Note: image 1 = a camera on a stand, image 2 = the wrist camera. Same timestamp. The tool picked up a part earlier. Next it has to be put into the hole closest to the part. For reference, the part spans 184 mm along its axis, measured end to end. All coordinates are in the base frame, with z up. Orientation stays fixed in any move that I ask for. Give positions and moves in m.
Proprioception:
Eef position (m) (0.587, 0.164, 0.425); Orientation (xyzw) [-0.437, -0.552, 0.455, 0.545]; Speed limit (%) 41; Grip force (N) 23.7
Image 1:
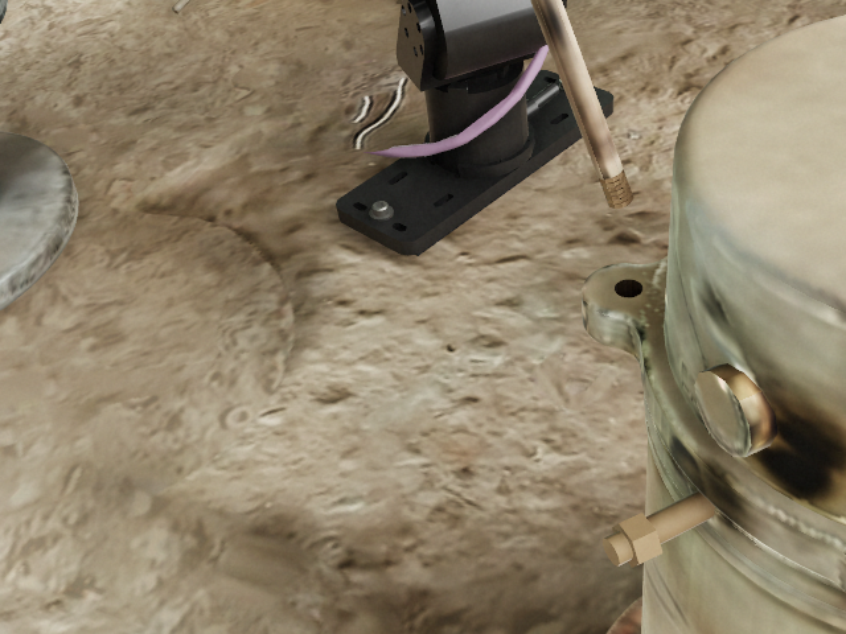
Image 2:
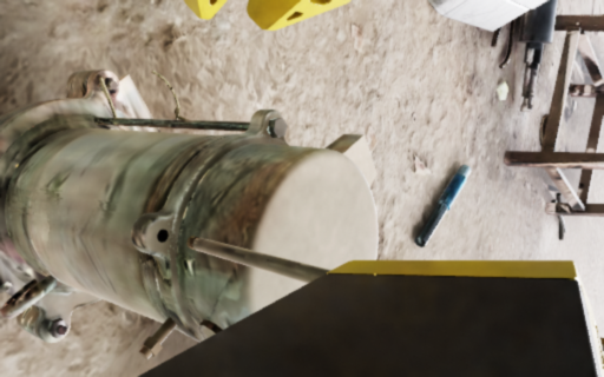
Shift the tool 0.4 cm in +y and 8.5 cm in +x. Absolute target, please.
(0.672, 0.168, 0.425)
